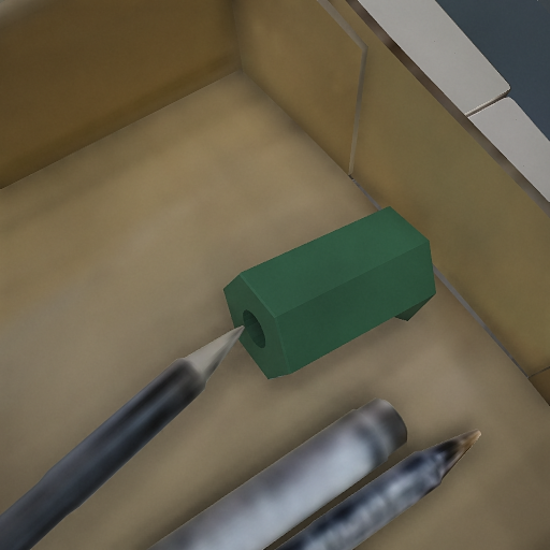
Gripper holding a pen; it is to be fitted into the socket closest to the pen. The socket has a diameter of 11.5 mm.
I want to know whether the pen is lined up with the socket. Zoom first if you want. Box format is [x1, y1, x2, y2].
[100, 260, 280, 440]
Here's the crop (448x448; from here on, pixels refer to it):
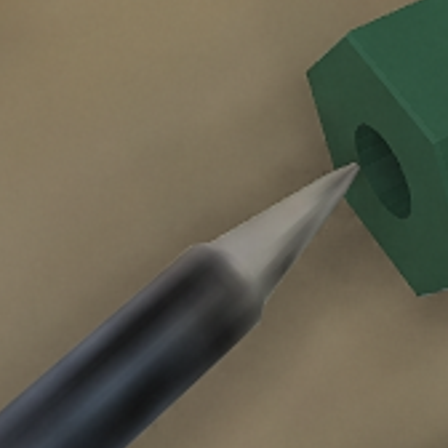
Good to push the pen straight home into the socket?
No. Swing the pen's rear end 14.3° up in the image and 7.0° away from the camera, pivoting on its leading end. Shift the pen 0.19 cm down in the image and 0.45 cm towards the camera. Then slide it straight in.
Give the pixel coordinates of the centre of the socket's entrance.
[382, 171]
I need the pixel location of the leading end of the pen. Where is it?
[356, 166]
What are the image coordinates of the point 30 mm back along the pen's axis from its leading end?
[158, 344]
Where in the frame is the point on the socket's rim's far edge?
[367, 179]
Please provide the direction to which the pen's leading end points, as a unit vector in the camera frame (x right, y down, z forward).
[0.65, -0.56, 0.52]
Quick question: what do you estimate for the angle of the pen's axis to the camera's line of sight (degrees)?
64.7°
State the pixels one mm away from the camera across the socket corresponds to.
3.1
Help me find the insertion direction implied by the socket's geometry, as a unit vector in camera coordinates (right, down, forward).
[0.83, -0.38, 0.41]
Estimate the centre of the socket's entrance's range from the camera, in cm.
15.8 cm
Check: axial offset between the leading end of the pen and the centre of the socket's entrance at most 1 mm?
yes
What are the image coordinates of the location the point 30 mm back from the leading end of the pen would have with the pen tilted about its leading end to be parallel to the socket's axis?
[111, 286]
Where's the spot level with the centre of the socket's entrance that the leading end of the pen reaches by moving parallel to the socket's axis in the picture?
[363, 162]
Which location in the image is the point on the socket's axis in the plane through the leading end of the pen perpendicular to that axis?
[375, 175]
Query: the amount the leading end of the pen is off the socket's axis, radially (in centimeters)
0.49 cm
